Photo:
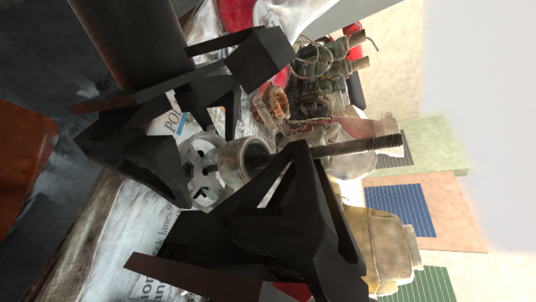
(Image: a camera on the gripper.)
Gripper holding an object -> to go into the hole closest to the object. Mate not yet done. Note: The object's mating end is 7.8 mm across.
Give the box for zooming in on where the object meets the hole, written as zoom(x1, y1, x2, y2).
zoom(170, 120, 270, 220)
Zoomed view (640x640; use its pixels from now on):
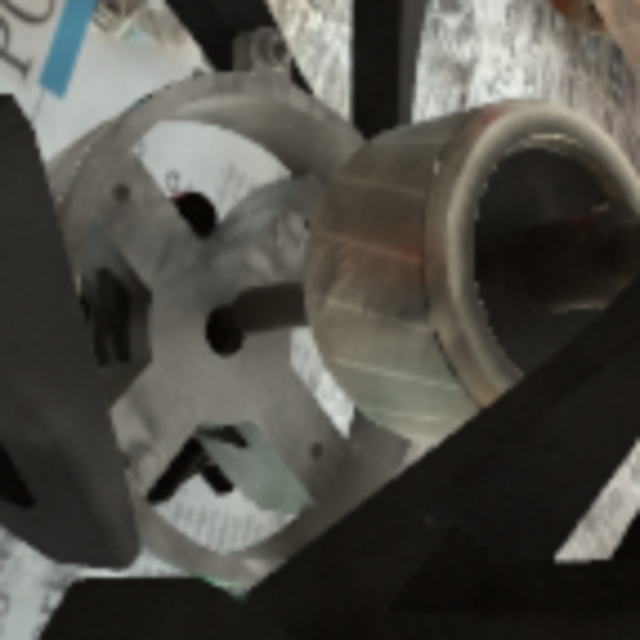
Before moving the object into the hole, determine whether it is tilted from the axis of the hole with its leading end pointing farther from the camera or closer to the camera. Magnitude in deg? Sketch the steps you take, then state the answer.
Leading end at (252, 310)
50 mm back along its center line: (469, 277)
If it were straight, that would be at (500, 268)
The difference has a component of 29.5 px closer to the camera
At about 4.14 px/mm, that's 29.5 / 4.14 = 7.1 mm
Its back end leans asin(7.1 / 50) = 8° that way, so its leading end points farther from the camera
Answer: farther, 8°
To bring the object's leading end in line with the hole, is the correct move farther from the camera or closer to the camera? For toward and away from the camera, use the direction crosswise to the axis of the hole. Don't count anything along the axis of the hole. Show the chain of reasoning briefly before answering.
Leading end at (252, 310), hole at (225, 330)
Gap along the axis ≈ 1.9 mm
Pushed straight in, it lands at (244, 312)
Its miss has a component of 21.1 px farther from the camera
Scale that way ≈ 4.7 px/mm
Offset = 21.1 / 4.7 = 4.5 mm
Answer: closer
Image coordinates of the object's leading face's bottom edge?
(255, 334)
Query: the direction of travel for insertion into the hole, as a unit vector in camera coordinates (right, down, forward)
[-0.86, 0.17, 0.48]
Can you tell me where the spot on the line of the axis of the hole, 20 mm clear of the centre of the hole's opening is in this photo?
(317, 315)
